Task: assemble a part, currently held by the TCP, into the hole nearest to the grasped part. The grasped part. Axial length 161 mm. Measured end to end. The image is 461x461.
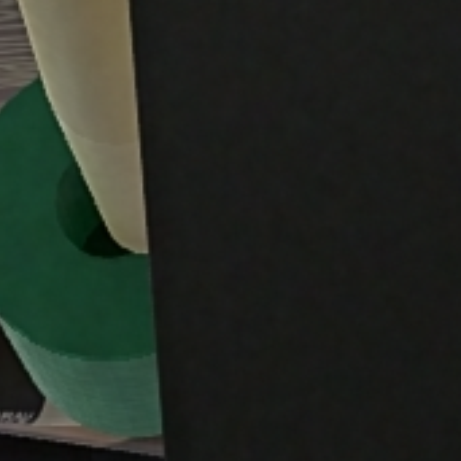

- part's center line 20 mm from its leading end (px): (125, 131)
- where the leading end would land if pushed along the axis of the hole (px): (157, 265)
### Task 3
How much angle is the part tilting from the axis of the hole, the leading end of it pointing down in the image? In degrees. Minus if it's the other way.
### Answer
+3
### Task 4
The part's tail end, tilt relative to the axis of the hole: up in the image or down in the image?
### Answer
up
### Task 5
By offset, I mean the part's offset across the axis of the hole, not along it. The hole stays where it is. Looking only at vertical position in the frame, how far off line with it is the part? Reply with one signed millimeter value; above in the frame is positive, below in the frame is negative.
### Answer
-6.1 mm
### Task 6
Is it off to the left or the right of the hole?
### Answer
right
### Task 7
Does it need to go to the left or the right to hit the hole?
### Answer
left
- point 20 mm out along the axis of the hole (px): (91, 139)
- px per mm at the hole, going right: 10.4
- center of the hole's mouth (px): (108, 201)
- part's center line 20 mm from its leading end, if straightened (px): (131, 146)
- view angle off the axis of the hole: 15°
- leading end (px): (146, 214)
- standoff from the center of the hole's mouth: 18.2 mm
